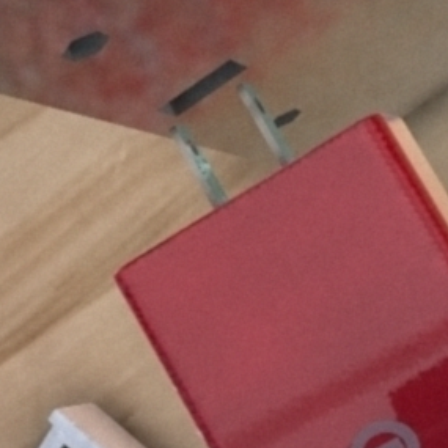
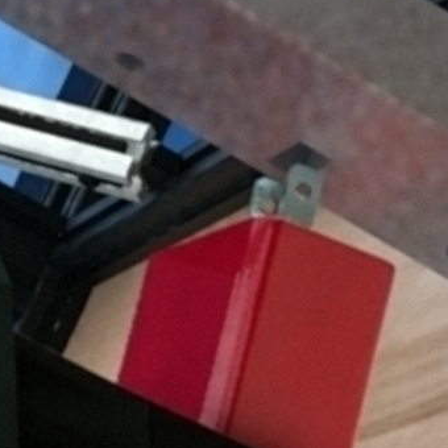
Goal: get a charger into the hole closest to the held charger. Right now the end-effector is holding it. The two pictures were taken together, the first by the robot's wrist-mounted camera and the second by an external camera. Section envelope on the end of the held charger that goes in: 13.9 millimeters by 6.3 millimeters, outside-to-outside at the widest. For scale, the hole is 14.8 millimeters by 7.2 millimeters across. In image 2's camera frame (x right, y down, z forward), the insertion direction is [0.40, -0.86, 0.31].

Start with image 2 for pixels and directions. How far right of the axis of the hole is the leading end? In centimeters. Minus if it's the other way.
0.0

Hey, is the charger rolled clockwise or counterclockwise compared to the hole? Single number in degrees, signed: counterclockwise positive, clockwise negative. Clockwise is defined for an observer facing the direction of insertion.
-4

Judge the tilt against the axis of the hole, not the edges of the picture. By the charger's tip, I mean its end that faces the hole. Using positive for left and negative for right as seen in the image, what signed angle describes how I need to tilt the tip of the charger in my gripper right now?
-9°

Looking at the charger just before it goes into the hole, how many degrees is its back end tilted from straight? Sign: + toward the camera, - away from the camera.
-4°

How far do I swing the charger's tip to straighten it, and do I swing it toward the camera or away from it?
4°, away from the camera
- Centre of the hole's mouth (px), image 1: (202, 89)
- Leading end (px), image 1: (209, 105)
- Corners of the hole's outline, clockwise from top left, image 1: (155, 111), (229, 59), (248, 67), (176, 117)
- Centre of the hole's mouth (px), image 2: (299, 161)
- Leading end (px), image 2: (290, 175)
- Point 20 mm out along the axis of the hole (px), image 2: (256, 259)
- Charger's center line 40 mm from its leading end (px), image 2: (235, 391)
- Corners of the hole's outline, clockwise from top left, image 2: (265, 161), (300, 141), (334, 161), (299, 180)
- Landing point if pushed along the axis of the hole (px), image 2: (297, 160)
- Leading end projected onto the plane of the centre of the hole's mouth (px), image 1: (200, 89)
